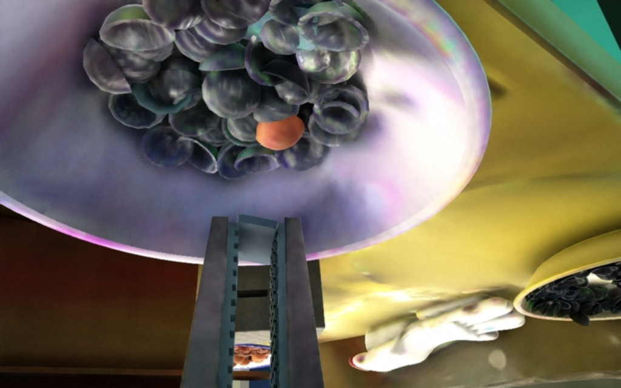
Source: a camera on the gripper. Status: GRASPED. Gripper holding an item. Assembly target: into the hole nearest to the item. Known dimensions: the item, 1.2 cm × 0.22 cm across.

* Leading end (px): [253, 259]
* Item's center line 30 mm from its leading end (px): [256, 226]
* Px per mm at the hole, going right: 2.5
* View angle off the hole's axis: 16°
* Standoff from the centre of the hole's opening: 0.0319 m
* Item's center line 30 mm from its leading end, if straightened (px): [254, 225]
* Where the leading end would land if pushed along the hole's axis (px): [252, 285]
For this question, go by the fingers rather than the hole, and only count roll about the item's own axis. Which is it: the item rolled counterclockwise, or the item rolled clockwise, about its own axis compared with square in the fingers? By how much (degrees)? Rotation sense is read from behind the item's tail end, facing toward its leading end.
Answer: Clockwise, 10°
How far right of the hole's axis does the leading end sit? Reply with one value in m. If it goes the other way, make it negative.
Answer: 0.0000
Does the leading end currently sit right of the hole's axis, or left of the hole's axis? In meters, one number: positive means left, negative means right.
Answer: 0.0000
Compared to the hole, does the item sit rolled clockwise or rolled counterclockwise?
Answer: Clockwise
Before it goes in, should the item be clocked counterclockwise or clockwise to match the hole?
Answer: counterclockwise
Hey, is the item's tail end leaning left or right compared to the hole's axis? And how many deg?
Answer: Right, 1°
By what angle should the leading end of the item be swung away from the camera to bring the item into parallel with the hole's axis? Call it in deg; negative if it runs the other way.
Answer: -1
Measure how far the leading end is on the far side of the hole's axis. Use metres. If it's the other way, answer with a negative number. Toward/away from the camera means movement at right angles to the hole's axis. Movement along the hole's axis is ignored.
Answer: +0.0032
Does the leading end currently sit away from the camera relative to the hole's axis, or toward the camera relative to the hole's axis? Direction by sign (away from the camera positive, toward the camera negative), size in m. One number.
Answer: +0.0032
